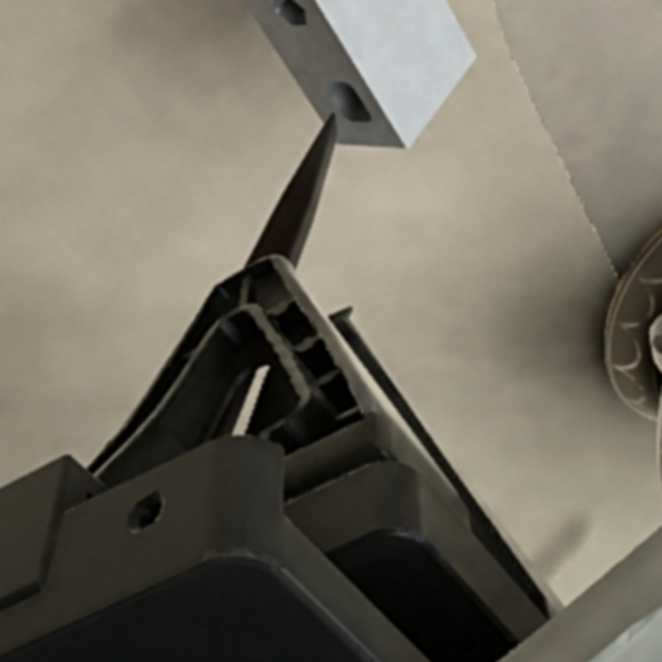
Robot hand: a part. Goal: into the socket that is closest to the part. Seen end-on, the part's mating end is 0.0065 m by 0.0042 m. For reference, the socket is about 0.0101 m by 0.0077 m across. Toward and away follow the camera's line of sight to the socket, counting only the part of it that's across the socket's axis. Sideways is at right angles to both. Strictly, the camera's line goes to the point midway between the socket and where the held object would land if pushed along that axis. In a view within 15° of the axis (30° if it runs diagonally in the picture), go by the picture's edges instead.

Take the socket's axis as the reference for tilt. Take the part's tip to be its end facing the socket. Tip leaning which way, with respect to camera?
Away from the camera.
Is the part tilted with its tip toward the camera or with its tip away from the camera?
It's tilted 13.2° with its tip away from the camera.
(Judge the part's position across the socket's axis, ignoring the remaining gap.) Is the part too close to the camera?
No.
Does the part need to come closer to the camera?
Yes.
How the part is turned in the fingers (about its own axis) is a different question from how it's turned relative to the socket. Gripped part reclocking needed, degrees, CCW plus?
+29.8°
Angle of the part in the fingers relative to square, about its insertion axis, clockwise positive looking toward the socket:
+29.8°
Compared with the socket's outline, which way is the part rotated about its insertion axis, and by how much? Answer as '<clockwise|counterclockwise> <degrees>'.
clockwise 24.2
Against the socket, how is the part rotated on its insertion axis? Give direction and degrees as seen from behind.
Clockwise 24.2°
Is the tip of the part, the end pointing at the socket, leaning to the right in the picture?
No
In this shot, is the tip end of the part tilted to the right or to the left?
It's tilted to the left.
